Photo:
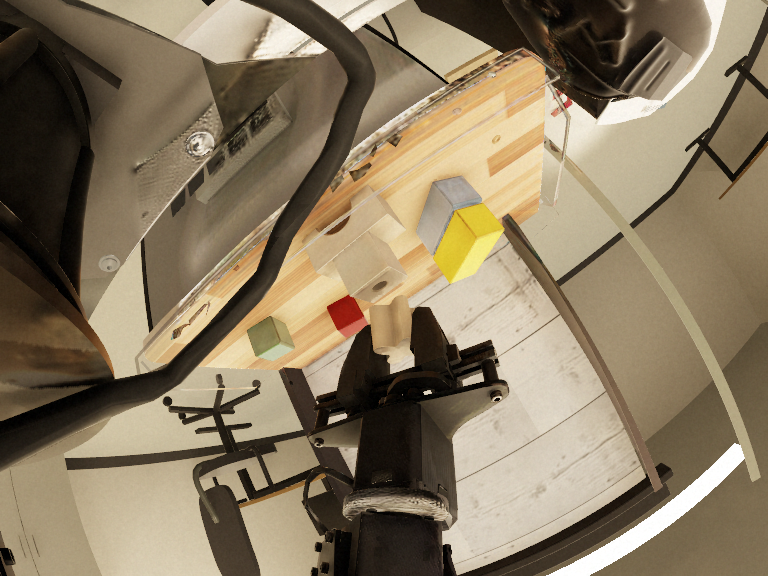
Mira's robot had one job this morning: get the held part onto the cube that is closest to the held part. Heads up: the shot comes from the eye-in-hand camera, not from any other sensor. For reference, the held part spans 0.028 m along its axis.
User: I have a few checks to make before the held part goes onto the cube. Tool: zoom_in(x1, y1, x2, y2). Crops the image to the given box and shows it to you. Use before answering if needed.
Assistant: zoom_in(300, 250, 450, 400)
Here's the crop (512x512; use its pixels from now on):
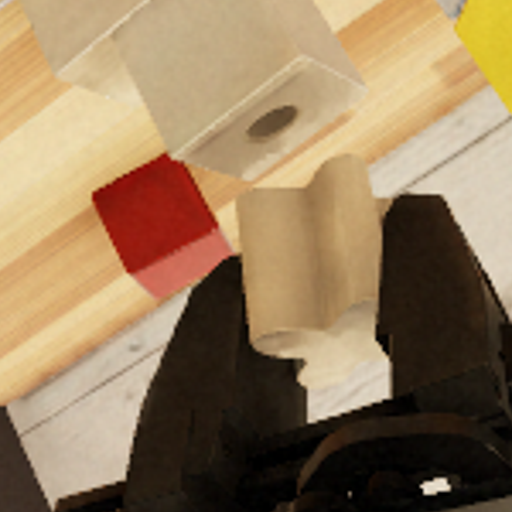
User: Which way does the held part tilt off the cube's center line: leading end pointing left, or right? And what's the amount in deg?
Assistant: 17° right
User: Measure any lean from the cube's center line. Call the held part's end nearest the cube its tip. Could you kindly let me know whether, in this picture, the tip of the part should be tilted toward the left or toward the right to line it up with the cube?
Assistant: The tip should be tilted toward the left.
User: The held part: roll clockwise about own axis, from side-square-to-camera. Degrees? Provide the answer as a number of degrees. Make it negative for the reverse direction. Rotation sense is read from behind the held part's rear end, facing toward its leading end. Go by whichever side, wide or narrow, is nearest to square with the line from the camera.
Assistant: -21
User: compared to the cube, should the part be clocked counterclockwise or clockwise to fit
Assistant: counterclockwise
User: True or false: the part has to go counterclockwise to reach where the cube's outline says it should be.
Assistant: True.
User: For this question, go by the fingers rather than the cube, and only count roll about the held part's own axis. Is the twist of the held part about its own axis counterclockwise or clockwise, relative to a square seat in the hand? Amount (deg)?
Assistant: 0°
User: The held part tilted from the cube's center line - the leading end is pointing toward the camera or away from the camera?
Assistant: away
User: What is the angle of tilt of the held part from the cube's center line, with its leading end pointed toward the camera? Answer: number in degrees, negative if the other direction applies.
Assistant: -17
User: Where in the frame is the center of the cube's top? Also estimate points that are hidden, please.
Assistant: (275, 125)
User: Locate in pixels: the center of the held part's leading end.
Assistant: (321, 206)
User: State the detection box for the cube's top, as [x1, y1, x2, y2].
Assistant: [169, 55, 373, 184]
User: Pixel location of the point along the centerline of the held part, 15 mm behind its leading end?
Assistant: (333, 279)
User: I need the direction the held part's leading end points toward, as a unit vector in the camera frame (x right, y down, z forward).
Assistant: [-0.12, -0.78, 0.62]
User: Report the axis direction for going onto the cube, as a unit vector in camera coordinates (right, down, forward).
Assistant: [-0.46, -0.80, 0.39]
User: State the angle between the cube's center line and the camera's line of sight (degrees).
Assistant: 66
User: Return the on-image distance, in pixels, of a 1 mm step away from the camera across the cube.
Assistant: 2.2
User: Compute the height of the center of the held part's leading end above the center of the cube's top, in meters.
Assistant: 0.0177
